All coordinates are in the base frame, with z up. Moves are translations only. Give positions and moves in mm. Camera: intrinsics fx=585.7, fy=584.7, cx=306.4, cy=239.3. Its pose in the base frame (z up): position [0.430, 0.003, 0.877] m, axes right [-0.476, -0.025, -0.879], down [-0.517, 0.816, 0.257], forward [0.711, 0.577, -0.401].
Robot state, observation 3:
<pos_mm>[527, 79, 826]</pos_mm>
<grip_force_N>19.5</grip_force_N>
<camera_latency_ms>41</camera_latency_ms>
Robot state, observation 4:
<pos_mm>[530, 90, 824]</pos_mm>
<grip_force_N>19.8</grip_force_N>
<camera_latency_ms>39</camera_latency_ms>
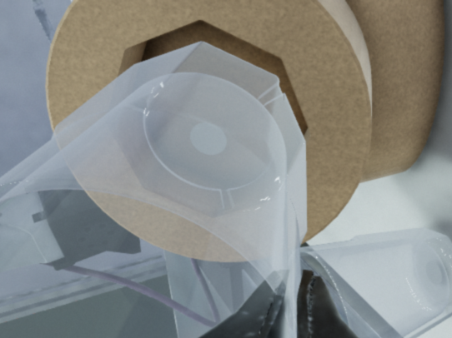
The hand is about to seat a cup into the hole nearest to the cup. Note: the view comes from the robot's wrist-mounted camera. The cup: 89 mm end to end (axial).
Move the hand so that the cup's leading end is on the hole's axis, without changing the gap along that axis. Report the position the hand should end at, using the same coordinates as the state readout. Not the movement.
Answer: [532, 92, 827]
